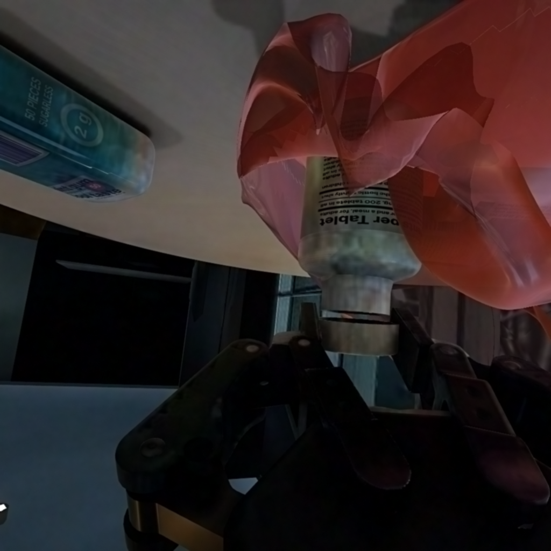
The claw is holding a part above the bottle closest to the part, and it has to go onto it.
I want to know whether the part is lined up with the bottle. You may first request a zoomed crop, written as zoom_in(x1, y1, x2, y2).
zoom_in(290, 250, 430, 390)
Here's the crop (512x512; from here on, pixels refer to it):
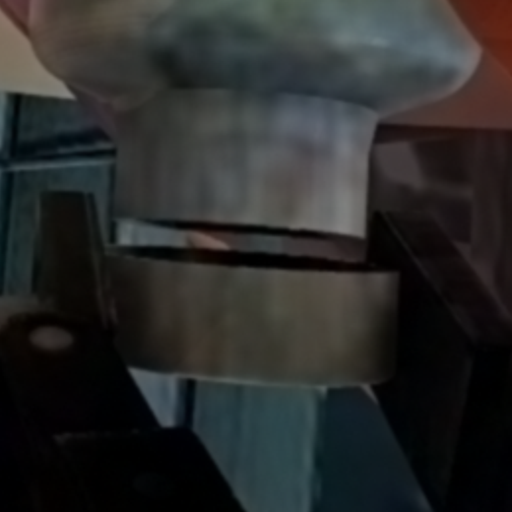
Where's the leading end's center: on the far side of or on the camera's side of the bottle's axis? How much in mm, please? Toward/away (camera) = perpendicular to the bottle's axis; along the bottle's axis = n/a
Can't tell exactly from this view: probably between 5.0 mm to the camera's side and 16.0 mm to the far side. I'd look again from closer, or from another side.
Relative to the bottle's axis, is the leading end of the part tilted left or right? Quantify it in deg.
left, 1 degree
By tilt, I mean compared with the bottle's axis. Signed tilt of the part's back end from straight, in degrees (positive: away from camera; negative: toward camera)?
+5°
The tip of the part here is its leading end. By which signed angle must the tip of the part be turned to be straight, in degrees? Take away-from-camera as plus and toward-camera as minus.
+5°
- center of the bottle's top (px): (236, 229)
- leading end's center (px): (235, 257)
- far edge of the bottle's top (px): (235, 235)
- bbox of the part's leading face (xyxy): [80, 244, 399, 273]
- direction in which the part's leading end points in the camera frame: [0.06, -1.00, 0.06]
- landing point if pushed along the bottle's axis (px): (236, 230)
